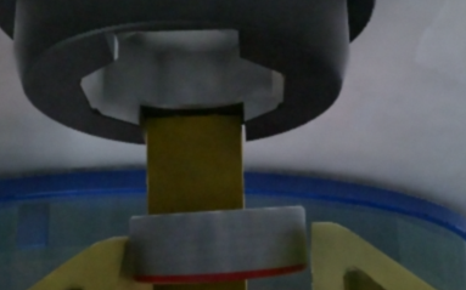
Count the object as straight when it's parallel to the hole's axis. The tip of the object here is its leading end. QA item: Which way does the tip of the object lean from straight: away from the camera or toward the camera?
The tip leans 16° toward the camera.

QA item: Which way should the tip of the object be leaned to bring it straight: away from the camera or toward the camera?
The tip should be leaned 16° away from the camera.

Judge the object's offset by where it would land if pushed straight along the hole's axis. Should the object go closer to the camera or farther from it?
Closer

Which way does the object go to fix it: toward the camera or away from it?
Toward the camera, 2.6 mm.

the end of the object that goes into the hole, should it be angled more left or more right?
right

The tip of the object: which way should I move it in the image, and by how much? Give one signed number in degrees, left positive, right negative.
-3°

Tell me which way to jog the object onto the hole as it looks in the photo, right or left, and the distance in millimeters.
Left, 4.2 millimeters
